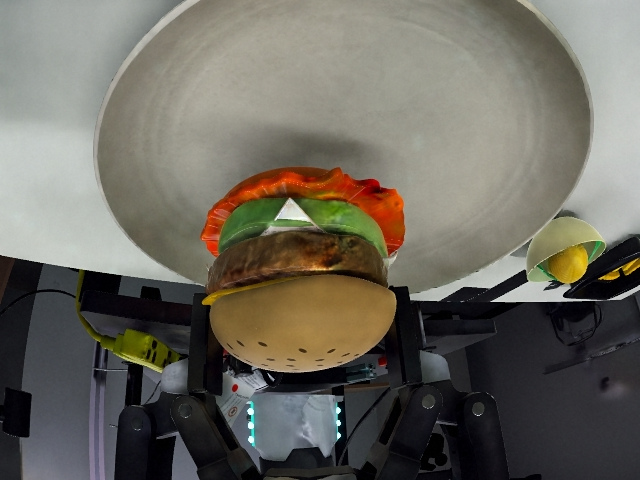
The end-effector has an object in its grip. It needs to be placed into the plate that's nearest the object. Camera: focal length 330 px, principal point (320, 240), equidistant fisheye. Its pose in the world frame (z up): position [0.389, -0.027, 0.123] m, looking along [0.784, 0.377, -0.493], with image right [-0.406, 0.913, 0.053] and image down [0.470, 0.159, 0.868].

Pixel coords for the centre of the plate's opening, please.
(355, 225)

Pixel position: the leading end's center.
(300, 217)

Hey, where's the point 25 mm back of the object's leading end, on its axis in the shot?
(302, 270)

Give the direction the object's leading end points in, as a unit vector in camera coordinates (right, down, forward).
[-0.05, -0.86, 0.51]

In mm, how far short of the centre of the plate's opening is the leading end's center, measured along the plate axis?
7.2 mm

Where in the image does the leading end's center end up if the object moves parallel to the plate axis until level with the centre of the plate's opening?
(300, 204)

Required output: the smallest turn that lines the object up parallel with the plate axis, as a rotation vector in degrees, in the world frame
[0, 1, 0]

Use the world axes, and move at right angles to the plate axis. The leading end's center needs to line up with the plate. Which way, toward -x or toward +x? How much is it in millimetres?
7.4 mm +x

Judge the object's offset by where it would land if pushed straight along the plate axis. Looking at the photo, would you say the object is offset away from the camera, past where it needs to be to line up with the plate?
No

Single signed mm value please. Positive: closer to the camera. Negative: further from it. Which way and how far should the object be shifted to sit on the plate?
-21.5

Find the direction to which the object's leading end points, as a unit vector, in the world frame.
[0.02, 0.00, -1.00]

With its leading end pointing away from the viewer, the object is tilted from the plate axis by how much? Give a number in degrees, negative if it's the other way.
1
